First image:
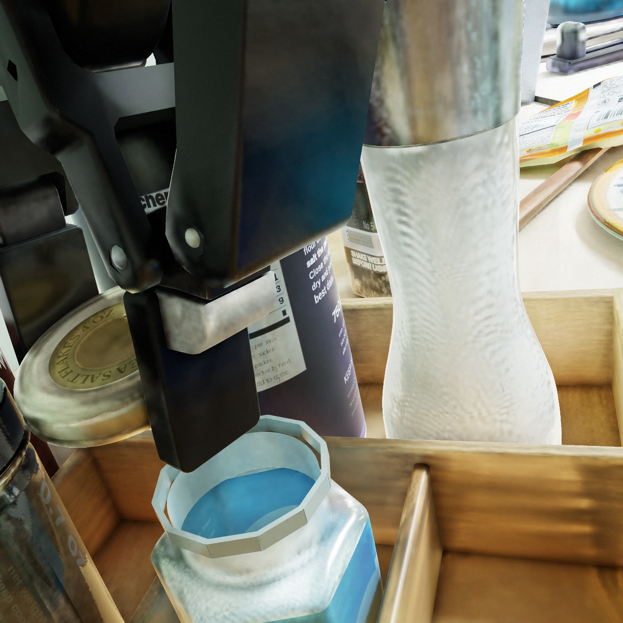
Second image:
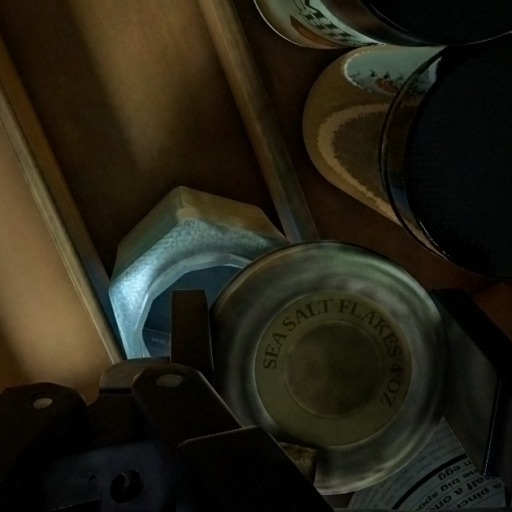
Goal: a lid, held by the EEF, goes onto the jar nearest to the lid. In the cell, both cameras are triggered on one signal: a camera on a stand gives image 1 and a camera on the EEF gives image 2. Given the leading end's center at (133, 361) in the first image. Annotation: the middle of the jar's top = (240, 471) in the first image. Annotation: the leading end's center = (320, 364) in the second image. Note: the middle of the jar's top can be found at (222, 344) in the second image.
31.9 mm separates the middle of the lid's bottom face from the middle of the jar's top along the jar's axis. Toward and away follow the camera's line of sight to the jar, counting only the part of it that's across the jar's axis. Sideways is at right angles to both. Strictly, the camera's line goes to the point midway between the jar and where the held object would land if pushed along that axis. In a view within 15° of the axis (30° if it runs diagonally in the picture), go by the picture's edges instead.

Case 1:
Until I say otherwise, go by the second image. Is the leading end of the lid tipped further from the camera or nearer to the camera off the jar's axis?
further
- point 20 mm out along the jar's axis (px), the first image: (217, 404)
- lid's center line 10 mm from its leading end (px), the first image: (113, 326)
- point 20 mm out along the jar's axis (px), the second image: (232, 376)
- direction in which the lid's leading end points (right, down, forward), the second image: [-0.04, -0.08, 1.00]
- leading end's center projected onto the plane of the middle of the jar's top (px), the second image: (289, 315)
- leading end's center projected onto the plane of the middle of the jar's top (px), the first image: (175, 468)
